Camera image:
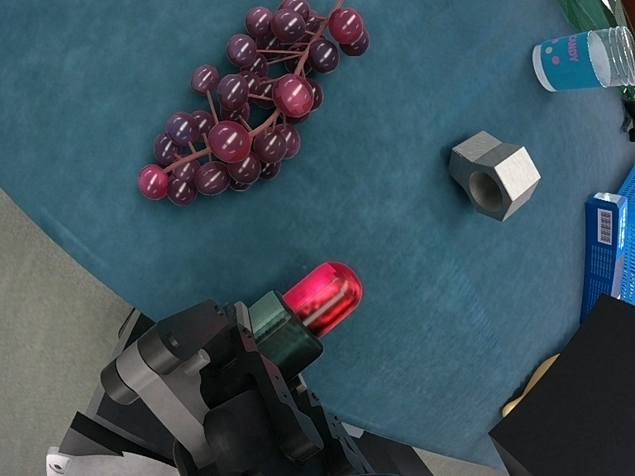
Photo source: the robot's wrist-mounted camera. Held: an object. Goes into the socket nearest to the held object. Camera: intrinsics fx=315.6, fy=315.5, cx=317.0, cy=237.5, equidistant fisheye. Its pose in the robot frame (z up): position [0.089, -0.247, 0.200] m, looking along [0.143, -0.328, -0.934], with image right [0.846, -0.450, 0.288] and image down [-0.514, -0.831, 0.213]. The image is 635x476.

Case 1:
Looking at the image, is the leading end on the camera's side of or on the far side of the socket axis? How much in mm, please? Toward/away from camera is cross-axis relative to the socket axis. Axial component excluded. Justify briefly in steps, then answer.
Leading end at (353, 273), socket at (485, 191)
Gap along the axis ≈ 111.1 mm
Pushed straight in, it lands at (487, 181)
Its miss has a component of 7.2 px towards the camera
Scale that way ≈ 0.88 px/mm
Offset = 7.2 / 0.88 = 8.2 mm
Answer: 8.2 mm to the camera's side

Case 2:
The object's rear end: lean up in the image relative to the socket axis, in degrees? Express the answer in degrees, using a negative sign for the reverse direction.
-8

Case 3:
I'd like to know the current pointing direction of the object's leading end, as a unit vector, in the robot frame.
[0.99, 0.12, -0.07]

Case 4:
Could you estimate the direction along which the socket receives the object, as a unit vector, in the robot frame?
[1.00, 0.00, 0.00]
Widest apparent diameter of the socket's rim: 45 px
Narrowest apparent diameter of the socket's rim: 27 px
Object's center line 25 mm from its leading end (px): (318, 302)
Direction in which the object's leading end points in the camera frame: [0.76, -0.63, 0.16]
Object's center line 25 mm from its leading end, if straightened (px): (314, 297)
